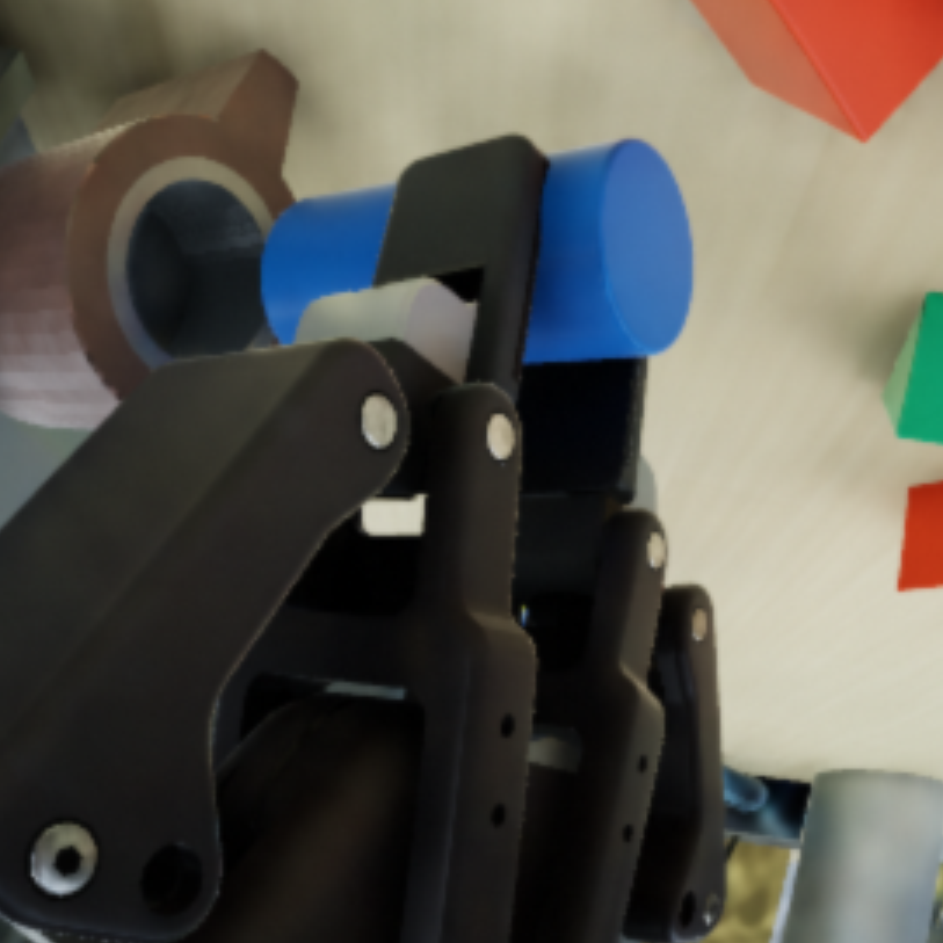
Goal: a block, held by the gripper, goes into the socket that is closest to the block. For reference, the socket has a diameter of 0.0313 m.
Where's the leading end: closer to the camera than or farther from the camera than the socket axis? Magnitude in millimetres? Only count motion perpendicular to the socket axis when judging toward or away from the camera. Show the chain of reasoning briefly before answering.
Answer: Leading end at (322, 283), socket at (202, 272)
Gap along the axis ≈ 12.7 mm
Pushed straight in, it lands at (270, 289)
Its miss has a component of 65.0 px farther from the camera
Scale that way ≈ 4.33 px/mm
Offset = 65.0 / 4.33 = 15.0 mm
Answer: farther, 15.0 mm
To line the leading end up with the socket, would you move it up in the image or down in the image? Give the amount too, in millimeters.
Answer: up, 4.3 mm
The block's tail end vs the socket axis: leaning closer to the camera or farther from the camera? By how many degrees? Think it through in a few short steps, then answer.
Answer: Leading end at (322, 283)
50 mm back along its center line: (584, 253)
If it were straight, that would be at (584, 252)
The difference has a component of 0.2 px closer to the camera
At about 3.46 px/mm, that's 0.2 / 3.46 = 0.1 mm
Its tail end leans asin(0.1 / 50) = 0° that way
Answer: 0°
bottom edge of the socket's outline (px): (214, 365)
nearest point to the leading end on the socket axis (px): (254, 265)
